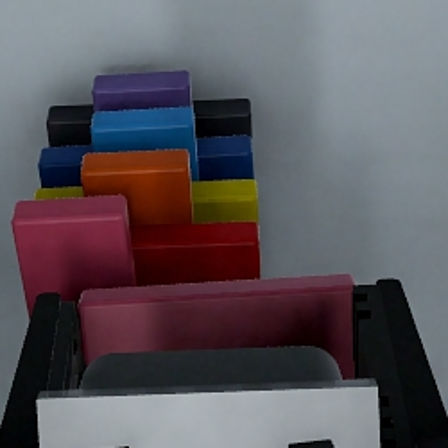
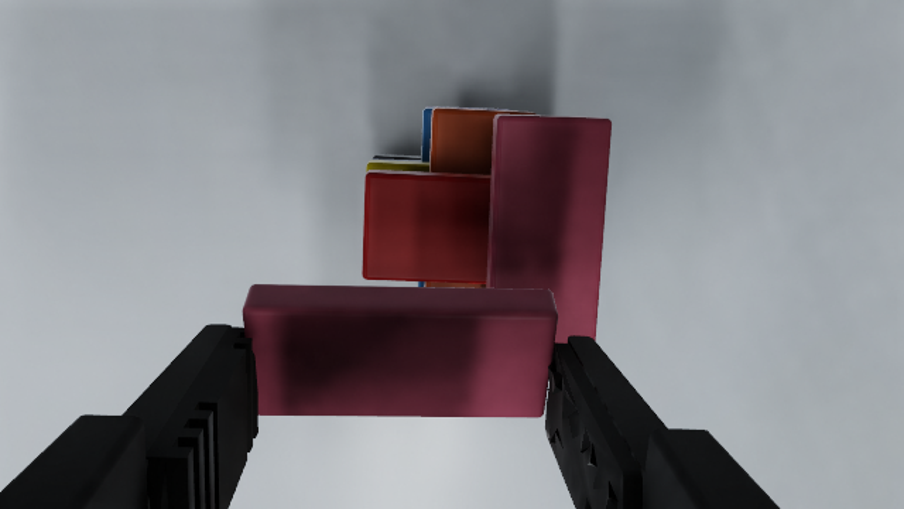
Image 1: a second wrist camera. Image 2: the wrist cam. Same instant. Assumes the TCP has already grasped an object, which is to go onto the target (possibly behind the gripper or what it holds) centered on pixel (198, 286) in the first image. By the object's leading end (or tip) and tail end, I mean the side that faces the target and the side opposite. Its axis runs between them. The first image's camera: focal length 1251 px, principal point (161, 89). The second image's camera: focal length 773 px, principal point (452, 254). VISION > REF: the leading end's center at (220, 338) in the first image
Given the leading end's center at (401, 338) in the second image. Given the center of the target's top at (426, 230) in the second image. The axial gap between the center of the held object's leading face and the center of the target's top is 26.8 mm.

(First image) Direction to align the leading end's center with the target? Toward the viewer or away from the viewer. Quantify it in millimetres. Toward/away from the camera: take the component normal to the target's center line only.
Away, 12 mm

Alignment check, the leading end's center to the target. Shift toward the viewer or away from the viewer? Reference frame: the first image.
Away

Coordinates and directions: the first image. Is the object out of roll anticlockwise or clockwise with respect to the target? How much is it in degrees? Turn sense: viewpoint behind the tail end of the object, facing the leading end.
Anticlockwise, 2°

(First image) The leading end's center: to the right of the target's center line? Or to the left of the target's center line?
Right

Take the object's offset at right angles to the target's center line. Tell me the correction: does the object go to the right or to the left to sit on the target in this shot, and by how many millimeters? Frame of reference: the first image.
To the left, 4 millimeters

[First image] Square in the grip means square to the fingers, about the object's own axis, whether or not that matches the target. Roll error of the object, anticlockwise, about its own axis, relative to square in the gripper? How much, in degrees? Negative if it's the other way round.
1

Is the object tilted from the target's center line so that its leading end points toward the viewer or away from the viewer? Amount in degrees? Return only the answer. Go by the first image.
Away, 19°

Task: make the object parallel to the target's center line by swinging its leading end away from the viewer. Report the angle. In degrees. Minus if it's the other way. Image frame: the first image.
-19
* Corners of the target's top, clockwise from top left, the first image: (131, 245), (260, 240), (263, 326), (139, 330)
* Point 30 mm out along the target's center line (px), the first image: (198, 406)
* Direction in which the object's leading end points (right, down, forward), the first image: [0.04, -0.19, 0.98]
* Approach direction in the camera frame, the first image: [0.03, -0.51, 0.86]
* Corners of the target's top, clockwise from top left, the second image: (363, 171), (493, 177), (486, 286), (360, 281)
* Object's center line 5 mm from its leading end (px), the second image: (401, 360)
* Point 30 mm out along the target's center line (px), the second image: (434, 269)
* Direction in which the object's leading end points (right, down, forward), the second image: [-0.04, -0.53, 0.85]
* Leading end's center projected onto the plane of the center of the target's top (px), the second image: (401, 291)
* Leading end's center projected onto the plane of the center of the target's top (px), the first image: (218, 235)
